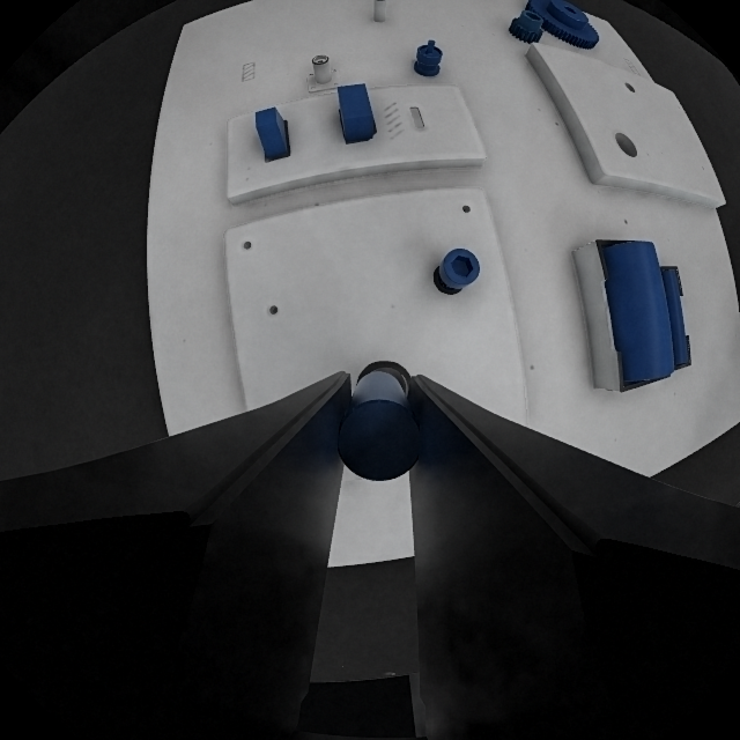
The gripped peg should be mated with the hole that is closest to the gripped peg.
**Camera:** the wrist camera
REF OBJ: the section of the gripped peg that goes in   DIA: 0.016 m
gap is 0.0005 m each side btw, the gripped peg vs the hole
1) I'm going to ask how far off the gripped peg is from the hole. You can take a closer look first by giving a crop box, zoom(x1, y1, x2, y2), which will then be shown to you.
zoom(320, 350, 440, 470)
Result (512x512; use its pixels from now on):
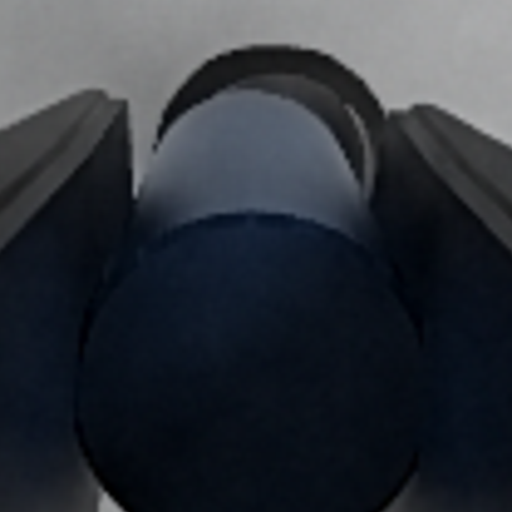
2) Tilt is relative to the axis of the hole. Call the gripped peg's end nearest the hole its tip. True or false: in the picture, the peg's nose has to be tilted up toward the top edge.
False
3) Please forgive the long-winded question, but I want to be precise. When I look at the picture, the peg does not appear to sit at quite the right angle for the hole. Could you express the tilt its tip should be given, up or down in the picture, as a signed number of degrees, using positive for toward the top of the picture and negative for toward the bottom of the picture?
-3.3°
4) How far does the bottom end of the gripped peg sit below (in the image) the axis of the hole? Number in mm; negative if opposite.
0
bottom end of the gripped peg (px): [248, 192]
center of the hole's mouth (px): [277, 171]
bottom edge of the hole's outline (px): [276, 269]
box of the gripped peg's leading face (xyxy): [147, 90, 350, 291]
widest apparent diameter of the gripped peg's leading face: 204 px
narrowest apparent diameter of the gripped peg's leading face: 200 px
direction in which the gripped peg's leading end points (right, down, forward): [0.02, -0.10, 0.99]
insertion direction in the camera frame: [0.00, -0.04, 1.00]
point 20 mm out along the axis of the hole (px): [289, 201]
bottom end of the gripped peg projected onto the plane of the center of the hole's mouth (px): [245, 174]
